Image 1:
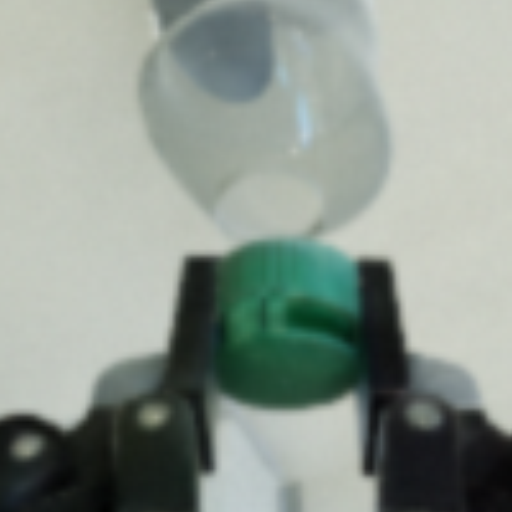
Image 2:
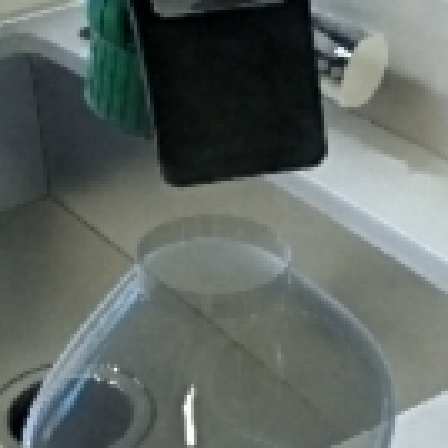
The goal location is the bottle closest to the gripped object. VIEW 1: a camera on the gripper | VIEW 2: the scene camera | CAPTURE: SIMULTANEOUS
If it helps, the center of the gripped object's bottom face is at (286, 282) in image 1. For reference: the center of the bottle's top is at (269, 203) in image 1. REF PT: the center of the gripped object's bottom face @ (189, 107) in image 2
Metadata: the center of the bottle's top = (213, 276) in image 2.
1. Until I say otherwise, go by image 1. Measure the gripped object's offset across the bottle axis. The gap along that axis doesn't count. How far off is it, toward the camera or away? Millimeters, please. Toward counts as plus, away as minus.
+2.1 mm
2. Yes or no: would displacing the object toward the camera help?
No
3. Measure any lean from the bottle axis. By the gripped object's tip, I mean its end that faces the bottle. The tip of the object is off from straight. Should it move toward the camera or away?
away
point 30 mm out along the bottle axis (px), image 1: (269, 304)
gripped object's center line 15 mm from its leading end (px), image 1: (285, 350)
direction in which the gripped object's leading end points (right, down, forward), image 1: [0.00, -0.82, 0.57]
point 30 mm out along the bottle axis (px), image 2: (205, 90)
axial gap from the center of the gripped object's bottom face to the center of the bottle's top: 26.3 mm
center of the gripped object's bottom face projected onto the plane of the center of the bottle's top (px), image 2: (197, 266)
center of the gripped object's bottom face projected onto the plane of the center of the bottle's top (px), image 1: (284, 195)
